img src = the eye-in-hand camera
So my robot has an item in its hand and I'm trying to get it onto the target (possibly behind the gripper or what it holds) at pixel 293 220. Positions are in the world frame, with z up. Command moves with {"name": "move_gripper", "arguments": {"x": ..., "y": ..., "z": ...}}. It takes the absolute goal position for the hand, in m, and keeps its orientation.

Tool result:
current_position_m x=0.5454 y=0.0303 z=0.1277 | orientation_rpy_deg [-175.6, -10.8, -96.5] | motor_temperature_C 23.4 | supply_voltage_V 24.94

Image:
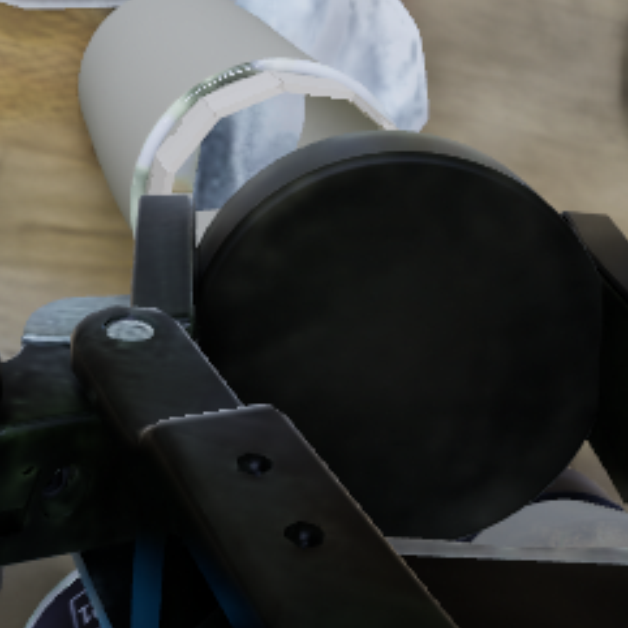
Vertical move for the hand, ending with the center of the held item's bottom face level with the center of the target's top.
{"name": "move_gripper", "arguments": {"x": 0.5454, "y": 0.0303, "z": 0.0884}}
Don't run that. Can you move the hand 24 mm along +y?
{"name": "move_gripper", "arguments": {"x": 0.5454, "y": 0.0543, "z": 0.1277}}
